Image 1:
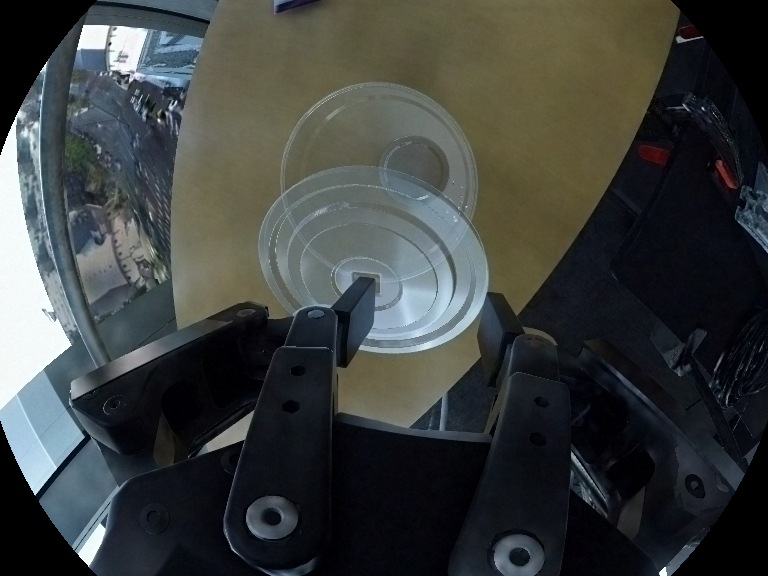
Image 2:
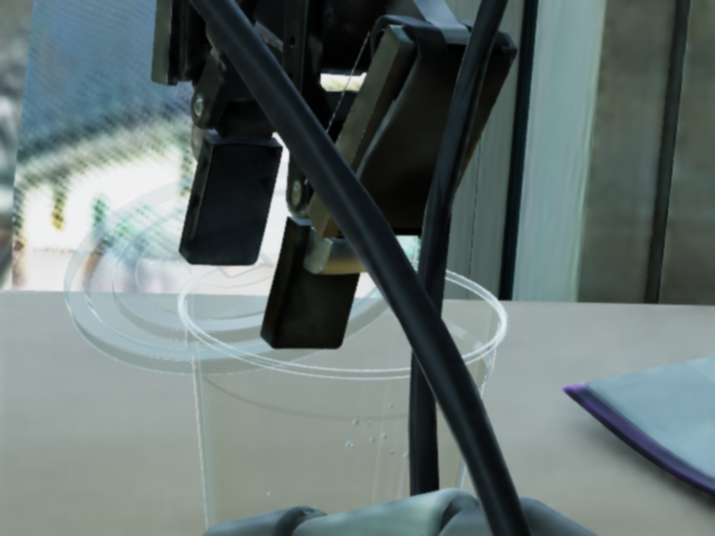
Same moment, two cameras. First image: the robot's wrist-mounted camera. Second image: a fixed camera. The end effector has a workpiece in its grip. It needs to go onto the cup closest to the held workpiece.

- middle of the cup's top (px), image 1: (368, 186)
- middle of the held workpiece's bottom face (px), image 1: (368, 278)
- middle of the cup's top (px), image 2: (342, 307)
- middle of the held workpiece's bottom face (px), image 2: (242, 271)
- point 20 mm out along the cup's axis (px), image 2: (347, 242)
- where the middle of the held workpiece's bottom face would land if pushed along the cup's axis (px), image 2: (239, 331)
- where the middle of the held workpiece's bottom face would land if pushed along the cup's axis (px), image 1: (380, 262)
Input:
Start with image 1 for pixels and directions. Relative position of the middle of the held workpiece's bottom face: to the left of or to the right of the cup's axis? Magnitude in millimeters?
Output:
right, 5.5 mm
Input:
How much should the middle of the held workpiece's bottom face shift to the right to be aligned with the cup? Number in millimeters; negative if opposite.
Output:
-5.5
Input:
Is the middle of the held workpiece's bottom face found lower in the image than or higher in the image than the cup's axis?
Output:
lower
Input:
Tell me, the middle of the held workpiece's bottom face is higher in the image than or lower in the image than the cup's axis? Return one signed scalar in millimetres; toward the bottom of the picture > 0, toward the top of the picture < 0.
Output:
36.3
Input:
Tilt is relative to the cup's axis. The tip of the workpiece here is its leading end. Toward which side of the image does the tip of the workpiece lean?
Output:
Left
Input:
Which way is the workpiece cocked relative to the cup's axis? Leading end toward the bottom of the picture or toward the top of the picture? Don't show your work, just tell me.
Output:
up
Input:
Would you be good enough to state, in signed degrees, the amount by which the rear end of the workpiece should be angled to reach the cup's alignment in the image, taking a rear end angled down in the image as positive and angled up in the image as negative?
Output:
-16°
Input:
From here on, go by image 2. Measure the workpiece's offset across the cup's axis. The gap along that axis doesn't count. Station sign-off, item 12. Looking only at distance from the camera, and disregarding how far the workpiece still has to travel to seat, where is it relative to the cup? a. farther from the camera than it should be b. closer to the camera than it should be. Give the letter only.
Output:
b
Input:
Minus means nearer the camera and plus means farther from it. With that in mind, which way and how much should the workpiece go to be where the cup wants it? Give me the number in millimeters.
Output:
+22.7 mm
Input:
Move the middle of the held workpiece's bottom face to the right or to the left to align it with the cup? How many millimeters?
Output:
right, 28.9 mm
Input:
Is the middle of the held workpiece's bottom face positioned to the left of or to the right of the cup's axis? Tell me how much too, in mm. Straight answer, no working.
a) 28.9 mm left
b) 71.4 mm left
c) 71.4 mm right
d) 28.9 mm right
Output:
a
